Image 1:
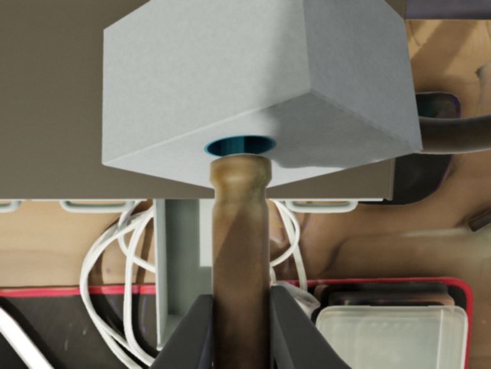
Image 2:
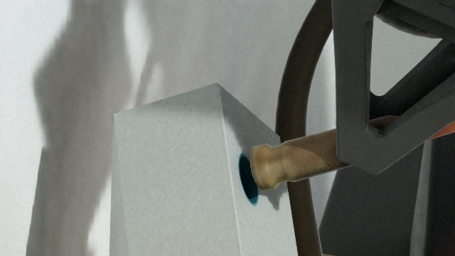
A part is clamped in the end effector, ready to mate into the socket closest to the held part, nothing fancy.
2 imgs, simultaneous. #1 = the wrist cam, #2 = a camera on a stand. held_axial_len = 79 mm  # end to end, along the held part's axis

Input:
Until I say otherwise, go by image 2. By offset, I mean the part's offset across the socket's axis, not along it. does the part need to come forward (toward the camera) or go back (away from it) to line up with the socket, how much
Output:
back, 1.4 mm

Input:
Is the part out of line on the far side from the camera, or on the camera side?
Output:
On the camera side, 1.4 mm.

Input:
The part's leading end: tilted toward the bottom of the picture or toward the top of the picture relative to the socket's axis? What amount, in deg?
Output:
Up, 1°
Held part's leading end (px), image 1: (240, 159)
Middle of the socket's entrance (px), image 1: (240, 147)
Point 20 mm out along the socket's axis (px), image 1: (244, 229)
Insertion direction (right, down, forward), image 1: [-0.05, -0.97, 0.24]
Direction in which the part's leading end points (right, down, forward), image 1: [-0.04, -0.97, 0.22]
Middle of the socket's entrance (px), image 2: (248, 179)
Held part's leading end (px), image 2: (255, 169)
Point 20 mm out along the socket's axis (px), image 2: (304, 164)
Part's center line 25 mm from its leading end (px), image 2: (326, 151)
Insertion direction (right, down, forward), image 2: [-0.91, 0.27, 0.32]
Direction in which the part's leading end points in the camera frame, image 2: [-0.91, 0.25, 0.32]
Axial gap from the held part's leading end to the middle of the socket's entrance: 3.9 mm
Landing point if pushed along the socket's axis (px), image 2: (245, 172)
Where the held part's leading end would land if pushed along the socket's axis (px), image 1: (239, 143)

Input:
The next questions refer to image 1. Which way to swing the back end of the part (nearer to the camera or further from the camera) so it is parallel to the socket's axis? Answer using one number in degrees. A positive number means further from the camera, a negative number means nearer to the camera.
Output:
-1

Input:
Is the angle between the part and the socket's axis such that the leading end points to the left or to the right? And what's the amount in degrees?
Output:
Right, 1°

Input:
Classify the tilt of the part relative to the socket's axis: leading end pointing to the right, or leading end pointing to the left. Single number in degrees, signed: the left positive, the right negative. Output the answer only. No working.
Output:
-1
